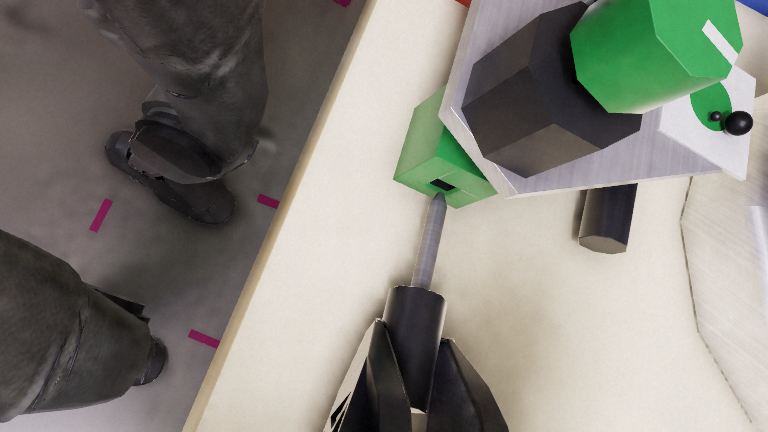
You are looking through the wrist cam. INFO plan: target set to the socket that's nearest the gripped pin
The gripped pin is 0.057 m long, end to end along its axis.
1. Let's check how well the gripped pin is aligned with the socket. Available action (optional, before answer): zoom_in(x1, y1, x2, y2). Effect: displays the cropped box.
zoom_in(370, 140, 540, 310)
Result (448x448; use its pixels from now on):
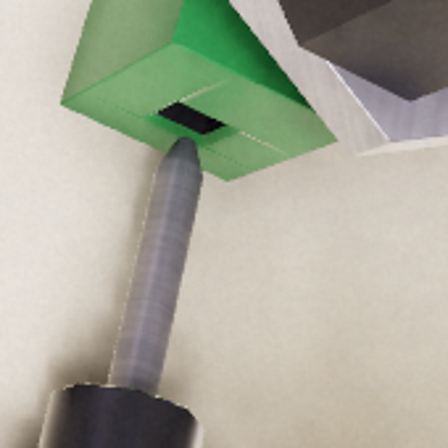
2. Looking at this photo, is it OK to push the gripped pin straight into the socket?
No. Tilt the gripped pin's tail end 3.6° left and 3.3° farther from the camera, pivoting on its leading end. Then slide it straight in.
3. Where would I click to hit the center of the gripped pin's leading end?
(186, 139)
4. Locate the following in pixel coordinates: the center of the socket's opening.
(191, 122)
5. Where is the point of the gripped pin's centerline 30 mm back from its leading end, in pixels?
(126, 415)
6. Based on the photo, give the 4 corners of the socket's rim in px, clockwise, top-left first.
(152, 117), (180, 103), (231, 127), (201, 141)
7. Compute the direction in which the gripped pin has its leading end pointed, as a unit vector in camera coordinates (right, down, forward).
[0.23, -0.90, 0.37]
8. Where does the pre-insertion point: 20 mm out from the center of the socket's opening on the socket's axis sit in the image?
(139, 300)
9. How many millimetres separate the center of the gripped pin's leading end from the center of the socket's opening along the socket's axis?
2 mm
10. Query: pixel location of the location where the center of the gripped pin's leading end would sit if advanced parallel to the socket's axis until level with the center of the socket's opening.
(191, 122)
